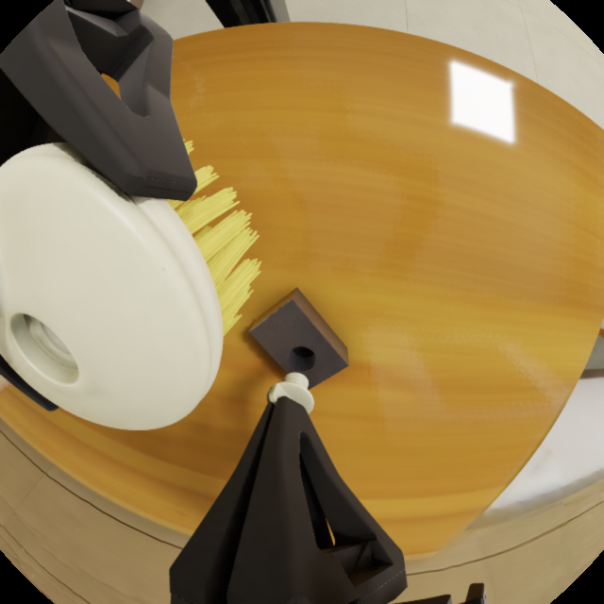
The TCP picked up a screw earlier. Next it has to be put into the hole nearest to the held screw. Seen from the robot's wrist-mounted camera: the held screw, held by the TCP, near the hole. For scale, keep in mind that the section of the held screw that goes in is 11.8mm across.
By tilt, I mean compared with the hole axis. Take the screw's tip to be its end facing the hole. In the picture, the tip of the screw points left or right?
right

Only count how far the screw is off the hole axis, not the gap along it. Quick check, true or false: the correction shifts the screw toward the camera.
True
